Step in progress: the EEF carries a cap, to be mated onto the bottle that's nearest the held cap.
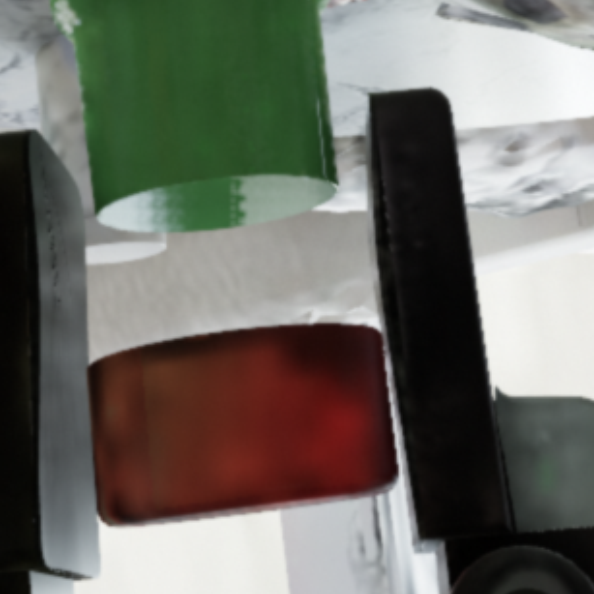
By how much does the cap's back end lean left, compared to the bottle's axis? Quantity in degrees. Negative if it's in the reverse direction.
0
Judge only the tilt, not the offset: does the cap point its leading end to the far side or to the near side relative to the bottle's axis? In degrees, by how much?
2 degrees to the far side
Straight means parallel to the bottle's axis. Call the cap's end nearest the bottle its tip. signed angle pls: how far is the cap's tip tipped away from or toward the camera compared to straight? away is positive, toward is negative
+2°
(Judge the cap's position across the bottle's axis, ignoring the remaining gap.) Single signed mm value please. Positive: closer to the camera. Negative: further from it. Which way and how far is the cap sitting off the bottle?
4.0
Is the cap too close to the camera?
Yes.
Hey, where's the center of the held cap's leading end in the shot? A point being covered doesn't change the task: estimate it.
[234, 351]
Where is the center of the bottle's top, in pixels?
[218, 206]
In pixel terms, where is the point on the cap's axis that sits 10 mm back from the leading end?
[249, 473]
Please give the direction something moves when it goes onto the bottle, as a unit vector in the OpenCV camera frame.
[-0.12, -0.98, 0.18]
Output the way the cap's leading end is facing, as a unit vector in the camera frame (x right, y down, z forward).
[-0.12, -0.97, 0.21]
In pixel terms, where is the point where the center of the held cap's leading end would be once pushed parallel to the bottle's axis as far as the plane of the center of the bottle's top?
[217, 196]
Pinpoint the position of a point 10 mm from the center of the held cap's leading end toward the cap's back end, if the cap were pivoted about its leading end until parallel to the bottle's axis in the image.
[248, 473]
